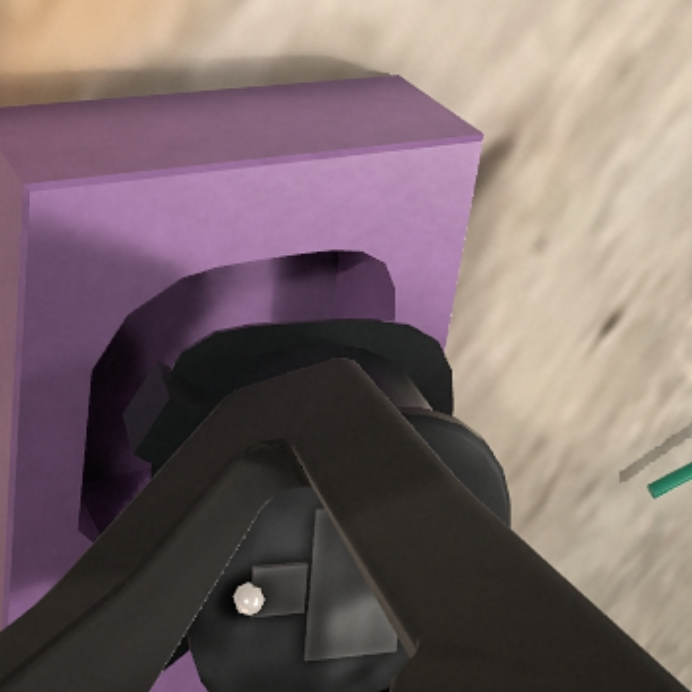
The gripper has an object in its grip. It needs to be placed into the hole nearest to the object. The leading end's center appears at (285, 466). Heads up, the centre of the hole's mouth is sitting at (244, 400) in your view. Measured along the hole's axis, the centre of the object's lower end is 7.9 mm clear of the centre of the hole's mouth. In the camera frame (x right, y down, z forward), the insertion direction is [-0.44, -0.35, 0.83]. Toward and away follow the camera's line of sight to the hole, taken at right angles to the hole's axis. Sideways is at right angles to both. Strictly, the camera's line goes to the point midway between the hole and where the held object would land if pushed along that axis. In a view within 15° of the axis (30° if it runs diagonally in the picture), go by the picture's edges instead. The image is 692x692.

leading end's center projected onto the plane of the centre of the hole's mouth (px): (254, 425)
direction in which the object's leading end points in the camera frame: [-0.23, -0.23, 0.95]
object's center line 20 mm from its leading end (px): (336, 574)

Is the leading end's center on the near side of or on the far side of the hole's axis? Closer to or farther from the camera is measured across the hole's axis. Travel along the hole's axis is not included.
far side

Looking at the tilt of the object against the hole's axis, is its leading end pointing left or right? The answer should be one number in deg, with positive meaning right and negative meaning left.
+7
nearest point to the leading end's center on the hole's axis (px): (275, 441)
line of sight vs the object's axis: 34°

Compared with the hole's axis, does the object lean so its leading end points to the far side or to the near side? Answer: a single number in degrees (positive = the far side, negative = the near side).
+14

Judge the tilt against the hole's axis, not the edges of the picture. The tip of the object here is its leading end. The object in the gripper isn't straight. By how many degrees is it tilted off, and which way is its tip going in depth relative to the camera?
14°, tip away from the camera
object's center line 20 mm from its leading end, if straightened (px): (377, 589)
